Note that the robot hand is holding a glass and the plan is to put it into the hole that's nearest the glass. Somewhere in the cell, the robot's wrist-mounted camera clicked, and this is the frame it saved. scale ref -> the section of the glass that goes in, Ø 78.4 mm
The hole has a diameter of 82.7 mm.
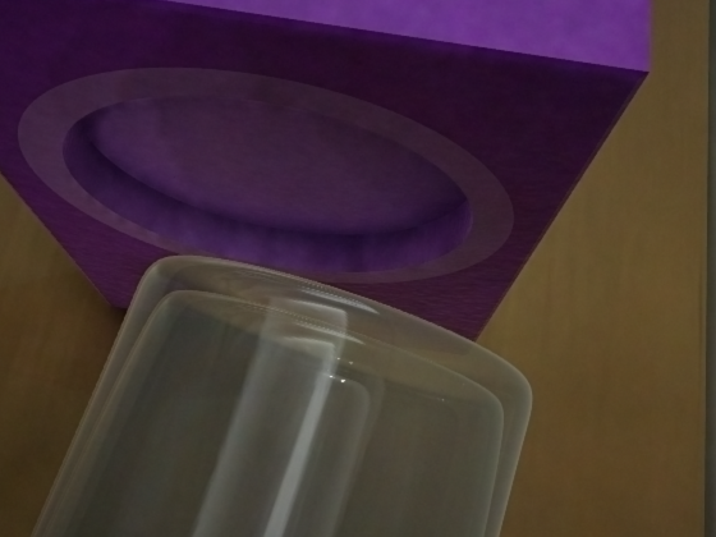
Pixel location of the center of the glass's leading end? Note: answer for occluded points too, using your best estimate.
(345, 320)
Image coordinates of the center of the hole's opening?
(271, 202)
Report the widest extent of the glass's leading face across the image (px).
384 px
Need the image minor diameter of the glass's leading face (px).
57 px
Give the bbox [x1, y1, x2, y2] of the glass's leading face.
[164, 248, 528, 380]
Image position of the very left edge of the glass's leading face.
(165, 259)
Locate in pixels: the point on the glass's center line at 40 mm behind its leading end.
(276, 524)
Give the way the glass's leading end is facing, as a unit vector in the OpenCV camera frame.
[0.30, -0.92, 0.26]
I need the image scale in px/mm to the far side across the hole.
1.9
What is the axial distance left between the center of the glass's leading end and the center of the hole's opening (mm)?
22.5 mm
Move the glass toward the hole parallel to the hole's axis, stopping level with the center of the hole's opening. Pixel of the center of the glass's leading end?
(361, 215)
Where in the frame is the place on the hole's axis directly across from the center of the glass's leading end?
(251, 306)
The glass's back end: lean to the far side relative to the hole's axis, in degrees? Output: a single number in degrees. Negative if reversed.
+8
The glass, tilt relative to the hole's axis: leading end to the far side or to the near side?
Near side
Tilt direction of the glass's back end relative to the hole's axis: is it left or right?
Left
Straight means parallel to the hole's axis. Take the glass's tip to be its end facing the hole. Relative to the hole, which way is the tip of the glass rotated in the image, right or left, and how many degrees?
Right, 10 degrees
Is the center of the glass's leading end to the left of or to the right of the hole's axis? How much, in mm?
Right, 18.6 mm
